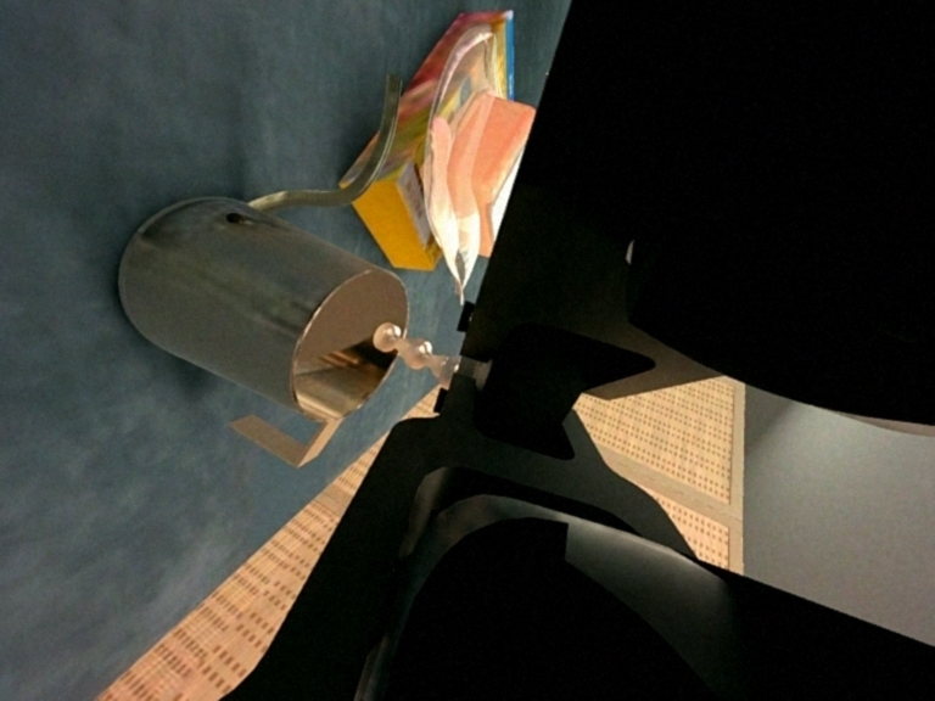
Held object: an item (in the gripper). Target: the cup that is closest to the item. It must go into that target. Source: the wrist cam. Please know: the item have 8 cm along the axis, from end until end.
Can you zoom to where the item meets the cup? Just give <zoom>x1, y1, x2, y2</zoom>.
<zoom>170, 100, 530, 460</zoom>
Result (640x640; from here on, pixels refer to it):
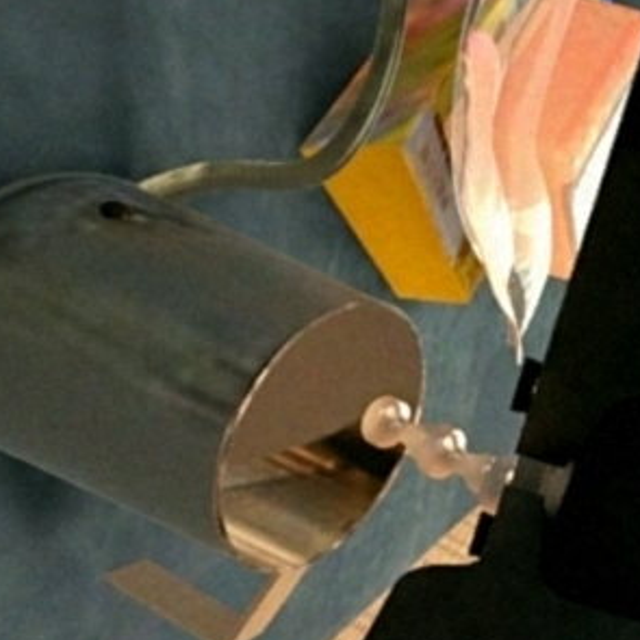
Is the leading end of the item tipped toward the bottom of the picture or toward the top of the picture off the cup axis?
up
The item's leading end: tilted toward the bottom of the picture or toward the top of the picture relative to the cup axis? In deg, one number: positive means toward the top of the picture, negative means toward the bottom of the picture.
3
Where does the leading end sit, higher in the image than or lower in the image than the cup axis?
higher
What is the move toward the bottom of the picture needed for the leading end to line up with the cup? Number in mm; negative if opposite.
8.3
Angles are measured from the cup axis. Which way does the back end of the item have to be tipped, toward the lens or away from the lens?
Away from the lens
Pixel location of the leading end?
(379, 418)
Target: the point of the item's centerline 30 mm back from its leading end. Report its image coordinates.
(485, 474)
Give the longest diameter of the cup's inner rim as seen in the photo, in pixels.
286 px
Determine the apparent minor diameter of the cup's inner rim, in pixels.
160 px
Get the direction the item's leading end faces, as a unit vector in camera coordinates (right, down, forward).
[-0.83, -0.41, 0.39]
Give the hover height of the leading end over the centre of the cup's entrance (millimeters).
5.8 mm
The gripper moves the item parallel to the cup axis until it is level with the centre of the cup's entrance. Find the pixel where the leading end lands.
(358, 408)
